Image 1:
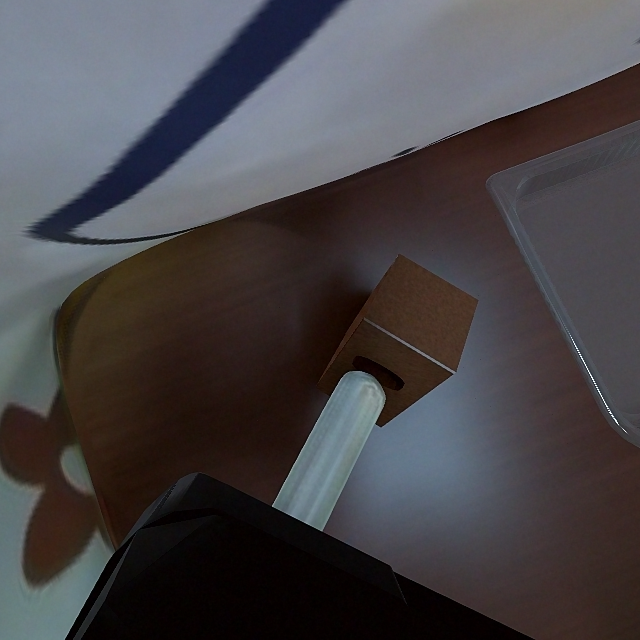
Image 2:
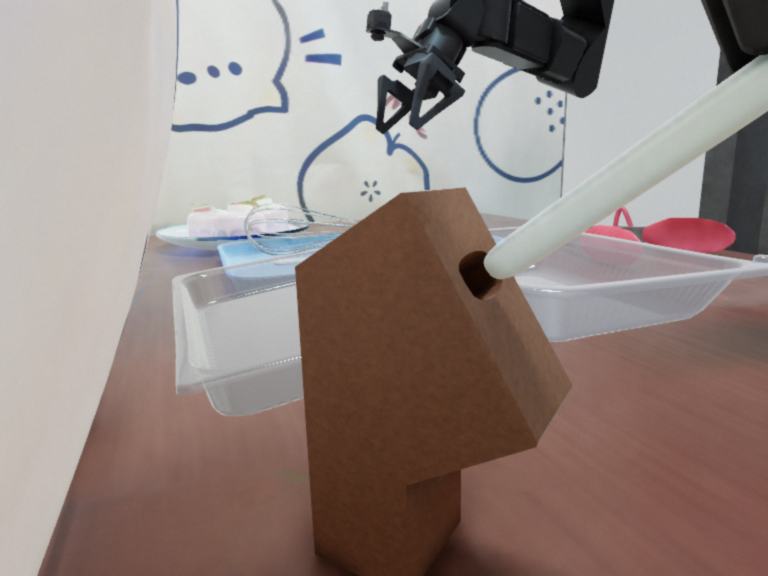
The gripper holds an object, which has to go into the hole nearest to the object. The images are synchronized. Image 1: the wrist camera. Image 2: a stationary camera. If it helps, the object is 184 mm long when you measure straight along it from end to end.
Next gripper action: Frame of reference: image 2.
Tilt the object's back end 7° down in the image and 3° away from the camera, pivoting on its leading end. Move the object 2 mm away from the camera. Then slide it straight in.
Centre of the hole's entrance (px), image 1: (377, 373)
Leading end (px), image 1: (369, 377)
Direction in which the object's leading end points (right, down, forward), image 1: [0.45, -0.59, 0.67]
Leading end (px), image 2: (491, 270)
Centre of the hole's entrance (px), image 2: (482, 274)
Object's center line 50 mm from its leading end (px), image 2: (713, 115)
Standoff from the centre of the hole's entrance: 3 mm
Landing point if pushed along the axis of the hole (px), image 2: (479, 276)
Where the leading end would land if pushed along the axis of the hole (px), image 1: (373, 371)
